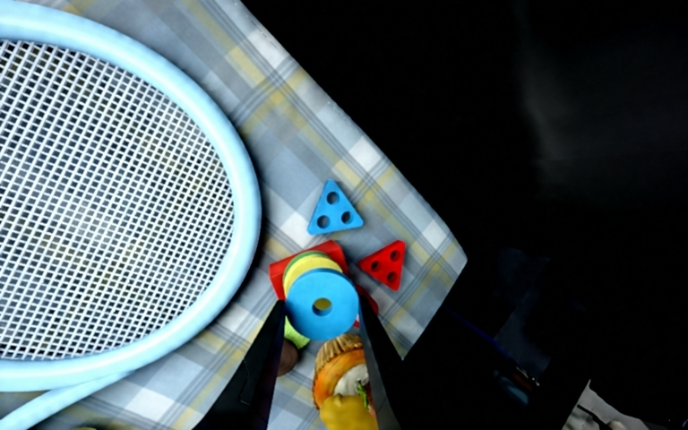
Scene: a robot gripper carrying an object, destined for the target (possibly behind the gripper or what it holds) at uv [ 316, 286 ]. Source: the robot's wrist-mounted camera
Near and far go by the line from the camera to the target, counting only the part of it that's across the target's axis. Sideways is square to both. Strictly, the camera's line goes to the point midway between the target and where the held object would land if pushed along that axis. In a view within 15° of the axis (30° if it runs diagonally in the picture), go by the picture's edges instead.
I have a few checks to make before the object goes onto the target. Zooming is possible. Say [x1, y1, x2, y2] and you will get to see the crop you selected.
[280, 220, 410, 350]
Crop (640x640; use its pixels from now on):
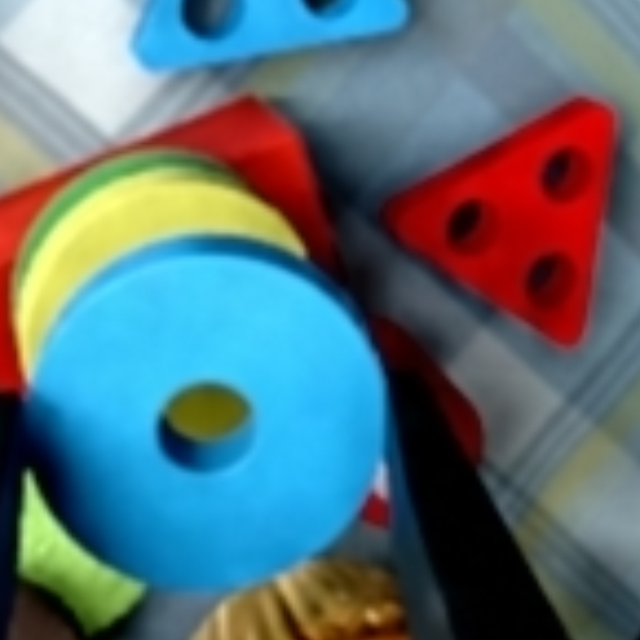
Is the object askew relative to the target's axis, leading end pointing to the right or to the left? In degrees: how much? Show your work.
Leading end at (208, 395)
10 mm back along its center line: (207, 439)
If it were straight, that would be at (227, 436)
The difference has a component of 20.0 px to the left
At about 8.73 px/mm, that's 20.0 / 8.73 = 2.3 mm
Its tail end leans asin(2.3 / 10) = 13° that way, so its leading end points to the right
Answer: 13° right
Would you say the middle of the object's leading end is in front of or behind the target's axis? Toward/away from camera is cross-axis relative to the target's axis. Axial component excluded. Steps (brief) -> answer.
Leading end at (208, 395), target at (176, 327)
Gap along the axis ≈ 23.6 mm
Pushed straight on, it lands at (172, 316)
Its miss has a component of 11.8 px toward the viewer
Scale that way ≈ 6.2 px/mm
Offset = 11.8 / 6.2 = 1.9 mm
Answer: in front
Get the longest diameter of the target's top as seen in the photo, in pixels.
311
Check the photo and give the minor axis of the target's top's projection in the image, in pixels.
268
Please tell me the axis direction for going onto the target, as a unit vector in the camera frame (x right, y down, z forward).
[-0.31, -0.14, 0.94]
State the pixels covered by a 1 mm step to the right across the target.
7.0
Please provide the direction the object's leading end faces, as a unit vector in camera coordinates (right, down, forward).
[-0.07, -0.16, 0.98]
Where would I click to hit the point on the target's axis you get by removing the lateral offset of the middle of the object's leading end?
(213, 407)
